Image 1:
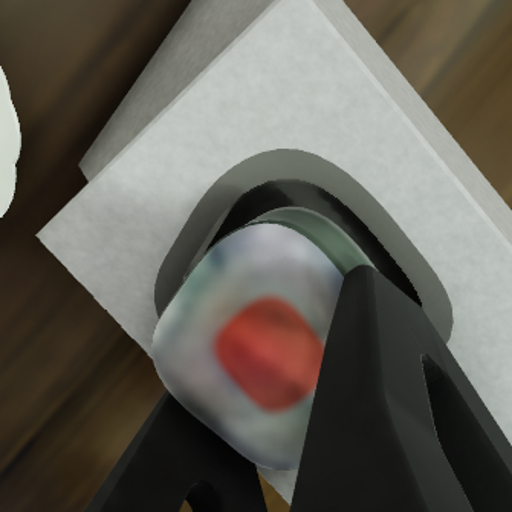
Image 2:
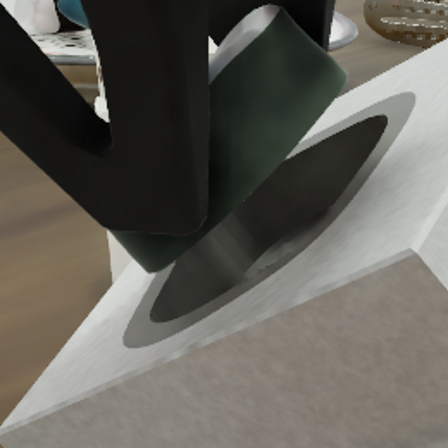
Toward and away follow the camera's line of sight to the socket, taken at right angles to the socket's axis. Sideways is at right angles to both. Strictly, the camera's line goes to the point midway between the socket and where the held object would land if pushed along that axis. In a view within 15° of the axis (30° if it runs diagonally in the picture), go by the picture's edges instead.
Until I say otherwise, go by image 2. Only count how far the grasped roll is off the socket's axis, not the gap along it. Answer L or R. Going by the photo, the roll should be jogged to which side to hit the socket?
L
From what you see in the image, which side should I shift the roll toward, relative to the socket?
The left
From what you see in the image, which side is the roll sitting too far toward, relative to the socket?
The right
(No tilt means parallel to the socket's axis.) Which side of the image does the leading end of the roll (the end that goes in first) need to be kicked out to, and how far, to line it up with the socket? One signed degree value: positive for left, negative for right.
5°
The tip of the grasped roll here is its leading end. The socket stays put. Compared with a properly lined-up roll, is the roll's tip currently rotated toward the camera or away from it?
The tip is rotated 7° toward the camera.
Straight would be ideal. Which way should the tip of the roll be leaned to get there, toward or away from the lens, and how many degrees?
Away from the lens, 7°
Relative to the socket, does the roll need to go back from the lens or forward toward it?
Back from the lens, 1 mm.
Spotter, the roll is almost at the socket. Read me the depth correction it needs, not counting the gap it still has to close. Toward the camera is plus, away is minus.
-1 mm
